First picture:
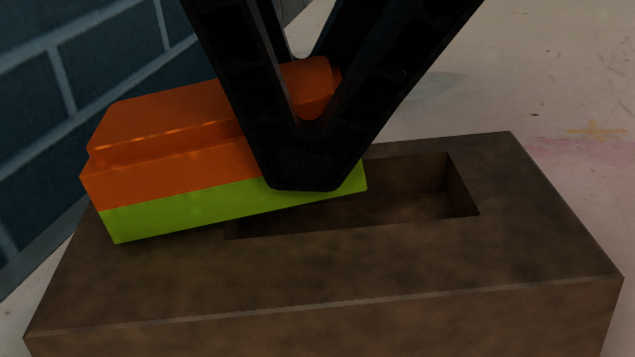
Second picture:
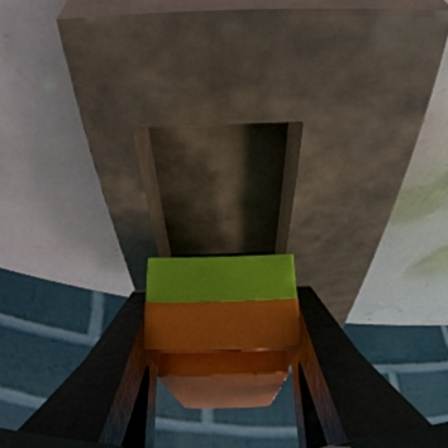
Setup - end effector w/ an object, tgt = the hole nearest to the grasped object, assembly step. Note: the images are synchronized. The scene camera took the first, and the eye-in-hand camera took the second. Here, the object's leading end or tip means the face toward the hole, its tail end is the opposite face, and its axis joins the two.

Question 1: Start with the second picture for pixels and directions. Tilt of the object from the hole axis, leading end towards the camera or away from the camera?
towards

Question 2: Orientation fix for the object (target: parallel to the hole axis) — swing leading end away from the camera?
yes

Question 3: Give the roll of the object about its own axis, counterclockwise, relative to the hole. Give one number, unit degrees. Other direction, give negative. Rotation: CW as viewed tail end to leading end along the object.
0

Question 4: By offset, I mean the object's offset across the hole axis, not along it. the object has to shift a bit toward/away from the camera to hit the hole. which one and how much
toward, 27.1 mm

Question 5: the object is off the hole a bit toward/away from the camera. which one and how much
away, 27.1 mm

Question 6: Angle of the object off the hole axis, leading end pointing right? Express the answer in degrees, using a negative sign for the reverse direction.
0
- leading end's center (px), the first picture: [242, 183]
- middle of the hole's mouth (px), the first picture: [345, 191]
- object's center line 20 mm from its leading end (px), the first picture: [219, 116]
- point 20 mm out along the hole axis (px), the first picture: [342, 125]
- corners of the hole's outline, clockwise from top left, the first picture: [231, 172], [447, 151], [481, 215], [223, 240]
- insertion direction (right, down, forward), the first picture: [0.07, 0.84, 0.55]
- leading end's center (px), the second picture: [223, 305]
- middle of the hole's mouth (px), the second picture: [221, 229]
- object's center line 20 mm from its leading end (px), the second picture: [225, 377]
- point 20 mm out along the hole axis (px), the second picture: [223, 307]
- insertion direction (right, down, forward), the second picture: [-0.01, -0.63, 0.78]
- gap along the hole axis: 5.7 mm
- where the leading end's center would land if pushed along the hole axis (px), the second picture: [222, 287]
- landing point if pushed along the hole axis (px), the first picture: [245, 201]
